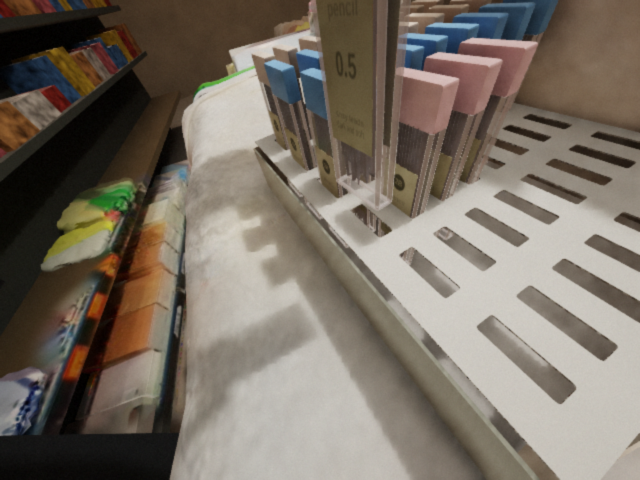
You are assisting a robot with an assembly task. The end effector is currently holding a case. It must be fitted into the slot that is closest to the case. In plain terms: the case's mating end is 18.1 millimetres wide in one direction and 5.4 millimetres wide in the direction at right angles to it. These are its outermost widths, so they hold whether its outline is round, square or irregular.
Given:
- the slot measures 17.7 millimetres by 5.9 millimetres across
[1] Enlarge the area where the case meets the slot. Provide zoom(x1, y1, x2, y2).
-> zoom(140, 0, 530, 390)
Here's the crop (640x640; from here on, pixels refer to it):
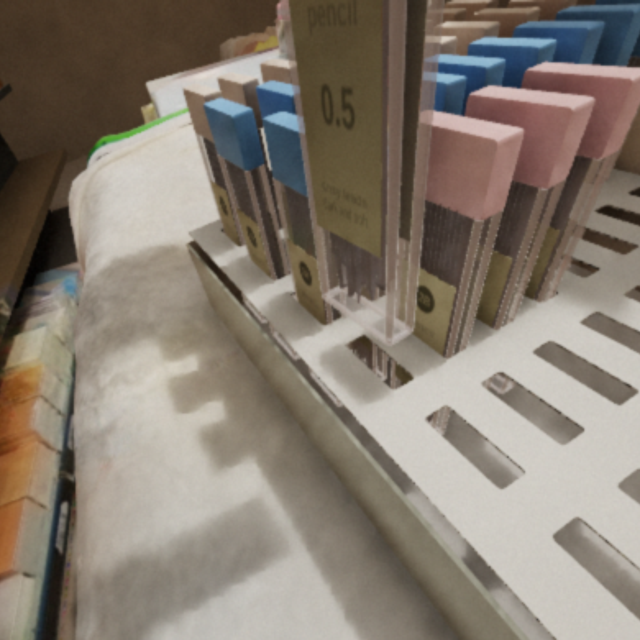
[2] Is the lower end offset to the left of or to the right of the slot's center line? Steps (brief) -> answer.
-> Lower end at (364, 315), slot at (377, 360)
Gap along the axis ≈ 19.0 mm
Pushed straight in, it lands at (365, 387)
Its miss has a component of 12.2 px to the left
Scale that way ≈ 4.79 px/mm
Offset = 12.2 / 4.79 = 2.5 mm
Final answer: left
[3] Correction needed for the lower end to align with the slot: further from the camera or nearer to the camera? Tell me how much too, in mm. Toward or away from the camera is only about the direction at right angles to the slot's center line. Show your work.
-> Lower end at (364, 315), slot at (377, 360)
Gap along the axis ≈ 19.0 mm
Pushed straight in, it lands at (365, 387)
Its miss has a component of 26.9 px nearer to the camera
Scale that way ≈ 3.48 px/mm
Offset = 26.9 / 3.48 = 7.7 mm
Final answer: 7.7 mm further
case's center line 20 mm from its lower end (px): (359, 190)
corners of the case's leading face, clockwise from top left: (320, 299), (343, 286), (415, 333), (388, 349)
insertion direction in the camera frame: [0.16, 0.63, 0.76]
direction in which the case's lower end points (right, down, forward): [0.17, 0.64, 0.75]
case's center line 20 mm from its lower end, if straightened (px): (360, 190)
